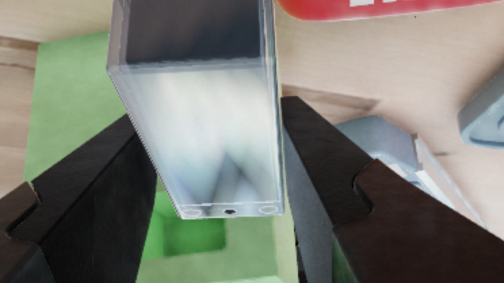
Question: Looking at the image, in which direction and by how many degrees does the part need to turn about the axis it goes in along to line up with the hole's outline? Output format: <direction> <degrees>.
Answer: counterclockwise 1.7
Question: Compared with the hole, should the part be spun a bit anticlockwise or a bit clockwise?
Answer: anticlockwise
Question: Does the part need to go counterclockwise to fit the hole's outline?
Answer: Yes
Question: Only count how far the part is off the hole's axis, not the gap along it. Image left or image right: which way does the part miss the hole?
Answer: Image right
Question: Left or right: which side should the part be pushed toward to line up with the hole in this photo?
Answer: left
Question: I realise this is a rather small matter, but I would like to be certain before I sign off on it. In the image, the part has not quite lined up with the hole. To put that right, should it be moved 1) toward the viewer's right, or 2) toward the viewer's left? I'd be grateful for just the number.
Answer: 2
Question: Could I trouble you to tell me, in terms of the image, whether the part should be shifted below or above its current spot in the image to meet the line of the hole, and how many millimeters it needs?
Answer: Below, 1 mm
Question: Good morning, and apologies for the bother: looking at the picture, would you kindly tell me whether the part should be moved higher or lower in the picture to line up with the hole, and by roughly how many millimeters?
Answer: Lower, by 1 mm
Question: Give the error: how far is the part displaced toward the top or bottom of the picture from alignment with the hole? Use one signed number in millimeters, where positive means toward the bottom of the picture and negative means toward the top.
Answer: -1 mm
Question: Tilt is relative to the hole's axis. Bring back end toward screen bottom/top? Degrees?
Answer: Toward screen bottom, 2.0°
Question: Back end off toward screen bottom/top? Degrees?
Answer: Toward screen top, 2.0°
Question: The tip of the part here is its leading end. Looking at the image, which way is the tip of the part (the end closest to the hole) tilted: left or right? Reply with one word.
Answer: left
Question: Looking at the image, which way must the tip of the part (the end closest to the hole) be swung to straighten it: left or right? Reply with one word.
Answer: right
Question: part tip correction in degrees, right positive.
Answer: 10.2
